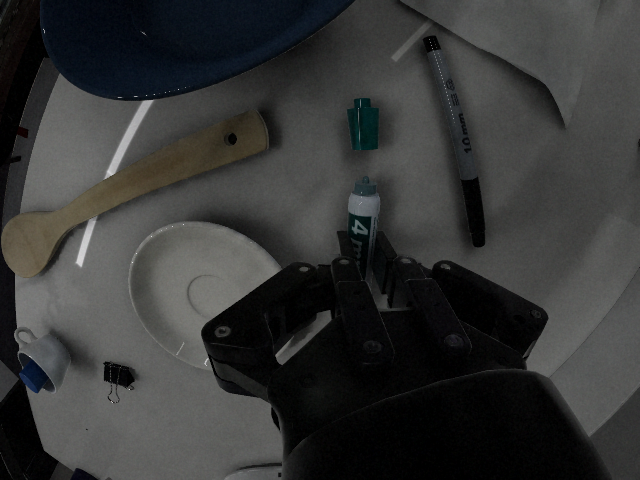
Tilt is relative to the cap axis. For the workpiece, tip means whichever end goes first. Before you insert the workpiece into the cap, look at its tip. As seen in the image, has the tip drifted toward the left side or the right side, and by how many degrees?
The right side, 6 degrees
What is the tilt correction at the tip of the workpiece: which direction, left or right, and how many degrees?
Left, 6°
